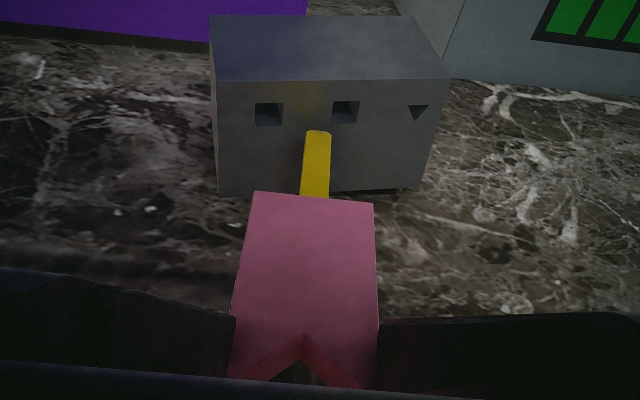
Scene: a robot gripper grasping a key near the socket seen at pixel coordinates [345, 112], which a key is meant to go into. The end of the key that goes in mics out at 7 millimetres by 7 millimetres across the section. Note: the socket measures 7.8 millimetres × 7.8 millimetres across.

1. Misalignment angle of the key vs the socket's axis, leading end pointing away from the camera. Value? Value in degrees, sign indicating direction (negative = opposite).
9
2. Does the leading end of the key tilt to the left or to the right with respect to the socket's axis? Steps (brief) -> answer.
Leading end at (317, 137)
50 mm back along its center line: (307, 266)
If it were straight, that would be at (360, 278)
The difference has a component of 44.2 px to the left
At about 4.62 px/mm, that's 44.2 / 4.62 = 9.6 mm
Its tail end leans asin(9.6 / 50) = 11° that way, so its leading end points to the right
=> Right
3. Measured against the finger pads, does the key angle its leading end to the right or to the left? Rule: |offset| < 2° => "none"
none
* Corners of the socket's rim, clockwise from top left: (333, 101), (360, 100), (356, 123), (330, 124)
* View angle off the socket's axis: 38°
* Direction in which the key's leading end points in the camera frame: [0.04, -0.63, 0.78]
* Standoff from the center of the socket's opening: 5.9 mm
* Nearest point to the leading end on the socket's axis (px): (349, 125)
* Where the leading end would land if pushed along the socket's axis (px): (314, 124)
